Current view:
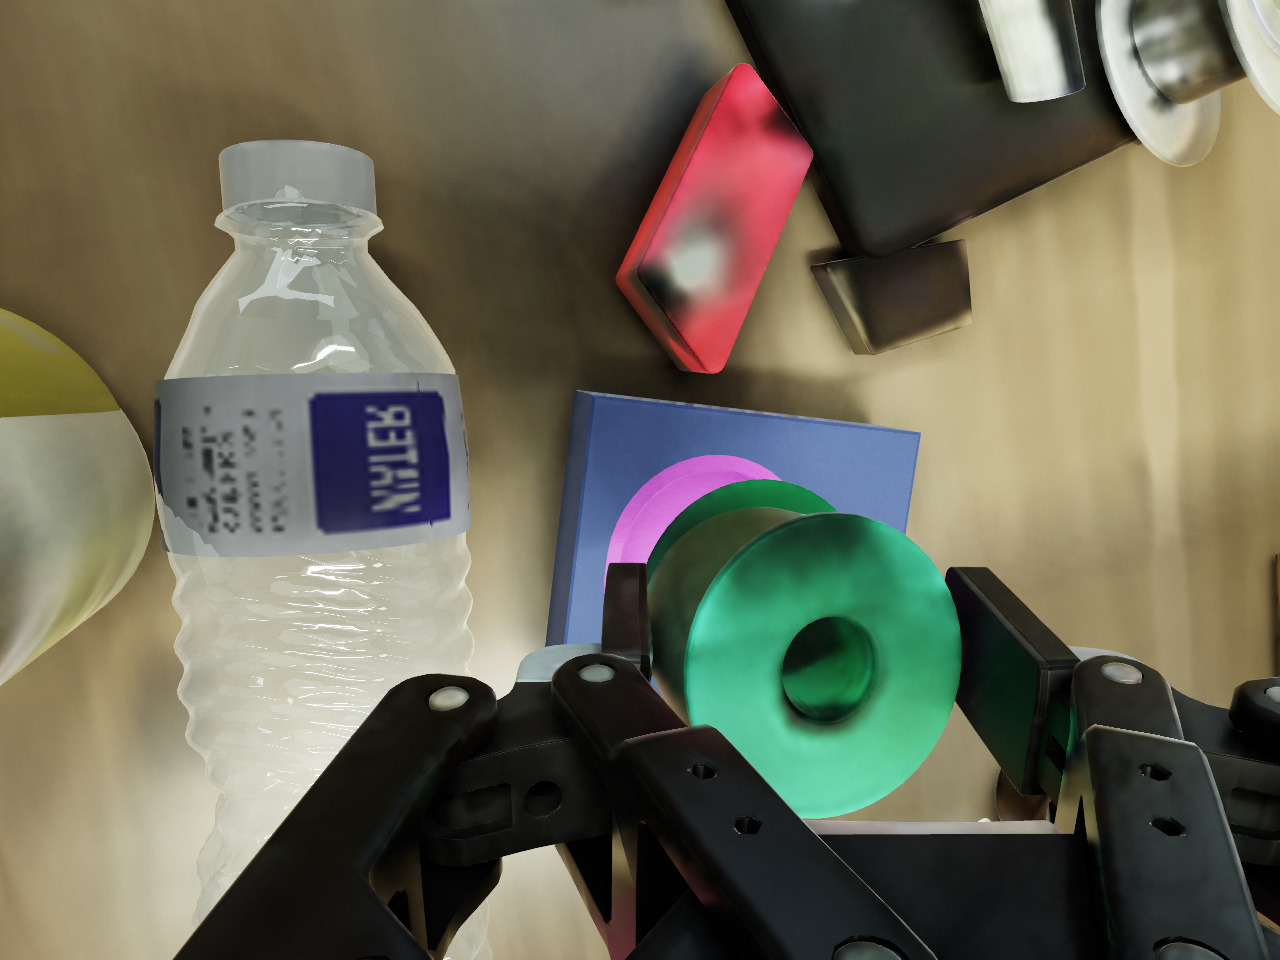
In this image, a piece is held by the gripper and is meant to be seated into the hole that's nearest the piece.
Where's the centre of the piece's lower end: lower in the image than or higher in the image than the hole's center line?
Higher
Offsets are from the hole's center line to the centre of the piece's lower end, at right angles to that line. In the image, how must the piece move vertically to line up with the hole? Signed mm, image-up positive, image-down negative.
-6.4 mm
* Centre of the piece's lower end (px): (755, 604)
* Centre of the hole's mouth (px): (711, 568)
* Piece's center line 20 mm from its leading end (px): (793, 634)
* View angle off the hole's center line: 22°
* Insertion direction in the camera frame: [-0.22, -0.14, 0.97]
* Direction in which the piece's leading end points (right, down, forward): [-0.23, -0.14, 0.96]
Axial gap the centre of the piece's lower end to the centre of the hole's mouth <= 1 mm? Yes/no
No
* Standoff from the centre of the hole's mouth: 56.9 mm
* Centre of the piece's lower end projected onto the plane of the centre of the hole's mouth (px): (679, 545)
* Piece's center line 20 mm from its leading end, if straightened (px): (793, 634)
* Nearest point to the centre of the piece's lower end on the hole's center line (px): (796, 633)
